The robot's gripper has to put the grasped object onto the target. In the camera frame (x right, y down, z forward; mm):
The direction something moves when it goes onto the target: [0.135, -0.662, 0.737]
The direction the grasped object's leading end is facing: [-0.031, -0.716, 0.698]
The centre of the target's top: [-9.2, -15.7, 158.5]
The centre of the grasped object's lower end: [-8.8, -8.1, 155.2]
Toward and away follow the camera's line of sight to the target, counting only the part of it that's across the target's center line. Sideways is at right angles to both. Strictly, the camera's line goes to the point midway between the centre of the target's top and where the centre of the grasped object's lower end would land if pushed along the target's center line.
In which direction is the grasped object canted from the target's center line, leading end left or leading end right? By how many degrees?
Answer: Left, 10°
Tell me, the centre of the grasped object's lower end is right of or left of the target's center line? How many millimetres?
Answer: Right, 2 mm
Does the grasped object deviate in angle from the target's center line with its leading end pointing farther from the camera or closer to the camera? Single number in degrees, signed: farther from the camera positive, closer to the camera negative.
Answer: -1
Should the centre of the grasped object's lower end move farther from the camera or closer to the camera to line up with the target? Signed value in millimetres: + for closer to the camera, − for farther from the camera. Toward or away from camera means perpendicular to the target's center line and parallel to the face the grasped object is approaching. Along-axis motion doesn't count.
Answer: 3
